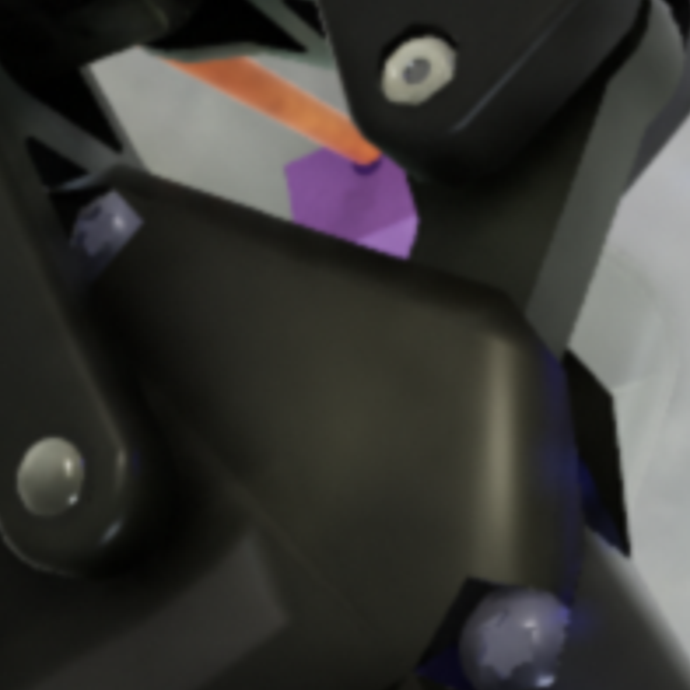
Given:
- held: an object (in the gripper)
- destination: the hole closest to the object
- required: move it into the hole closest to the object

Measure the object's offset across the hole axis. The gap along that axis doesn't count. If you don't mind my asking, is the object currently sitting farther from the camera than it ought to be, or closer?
closer
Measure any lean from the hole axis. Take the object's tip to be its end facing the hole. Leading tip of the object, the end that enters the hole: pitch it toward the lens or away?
Toward the lens
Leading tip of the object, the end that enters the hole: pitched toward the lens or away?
Away
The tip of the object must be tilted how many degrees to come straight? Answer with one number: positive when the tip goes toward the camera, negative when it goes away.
+16°
